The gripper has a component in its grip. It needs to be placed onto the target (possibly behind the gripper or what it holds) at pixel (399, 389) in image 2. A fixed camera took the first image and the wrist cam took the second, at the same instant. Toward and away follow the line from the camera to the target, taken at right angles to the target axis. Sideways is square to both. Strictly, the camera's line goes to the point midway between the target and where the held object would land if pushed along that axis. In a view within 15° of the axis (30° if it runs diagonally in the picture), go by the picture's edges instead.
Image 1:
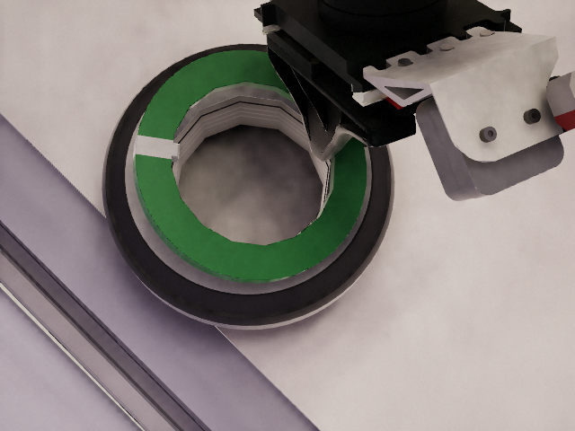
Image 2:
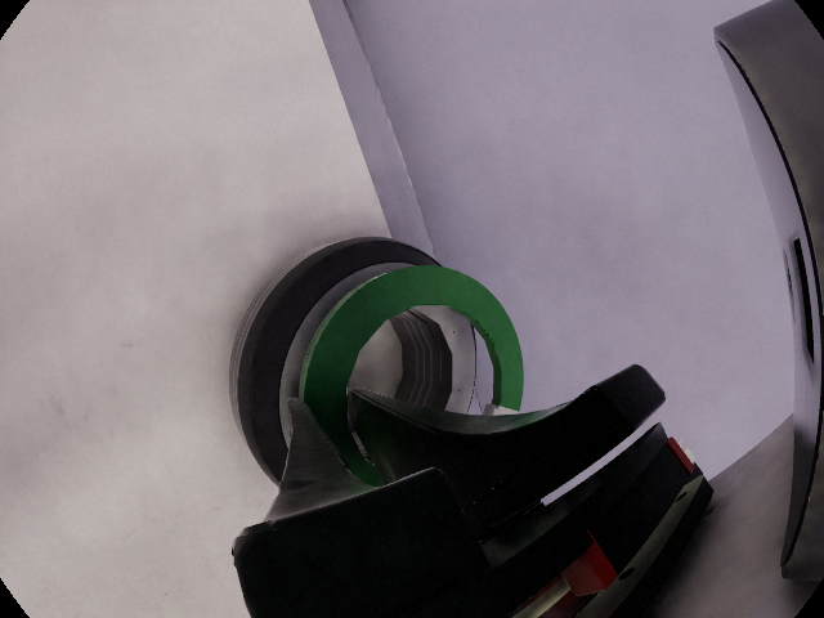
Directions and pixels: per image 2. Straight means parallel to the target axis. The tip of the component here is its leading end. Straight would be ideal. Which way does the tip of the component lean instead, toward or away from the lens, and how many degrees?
Away from the lens, 14°
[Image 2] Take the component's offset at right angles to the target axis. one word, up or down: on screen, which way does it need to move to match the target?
down
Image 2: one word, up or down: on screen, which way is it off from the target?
up
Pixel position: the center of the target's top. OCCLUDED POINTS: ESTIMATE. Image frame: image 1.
(248, 172)
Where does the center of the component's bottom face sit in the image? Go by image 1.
(250, 167)
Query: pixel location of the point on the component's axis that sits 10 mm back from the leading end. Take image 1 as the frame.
(254, 162)
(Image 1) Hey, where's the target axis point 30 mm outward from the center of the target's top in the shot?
(248, 156)
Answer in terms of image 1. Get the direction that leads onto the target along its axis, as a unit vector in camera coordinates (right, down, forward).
[-0.03, 0.23, 0.97]
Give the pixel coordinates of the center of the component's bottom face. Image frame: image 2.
(422, 392)
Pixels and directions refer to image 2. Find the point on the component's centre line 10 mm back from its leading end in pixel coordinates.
(433, 395)
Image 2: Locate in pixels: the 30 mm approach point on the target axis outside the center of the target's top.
(439, 403)
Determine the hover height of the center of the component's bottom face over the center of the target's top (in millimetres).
18
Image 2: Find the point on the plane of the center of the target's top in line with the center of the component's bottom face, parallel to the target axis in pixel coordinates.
(399, 384)
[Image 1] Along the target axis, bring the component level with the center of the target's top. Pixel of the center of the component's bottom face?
(250, 177)
